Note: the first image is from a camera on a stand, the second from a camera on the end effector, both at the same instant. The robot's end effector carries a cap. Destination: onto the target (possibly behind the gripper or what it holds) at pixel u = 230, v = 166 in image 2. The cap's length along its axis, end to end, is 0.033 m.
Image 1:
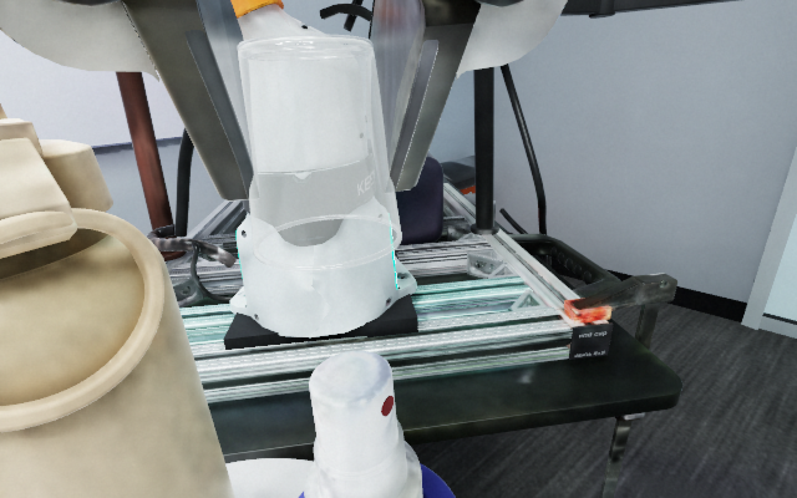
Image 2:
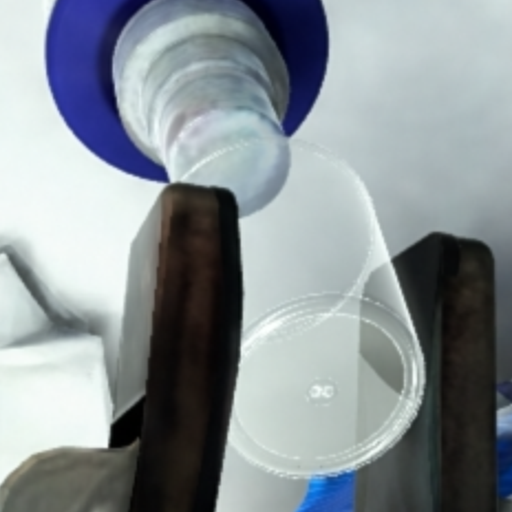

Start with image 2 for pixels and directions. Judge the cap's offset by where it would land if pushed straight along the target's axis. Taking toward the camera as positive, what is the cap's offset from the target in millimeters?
2.3 mm
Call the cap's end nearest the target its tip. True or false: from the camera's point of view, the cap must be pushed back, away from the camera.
True
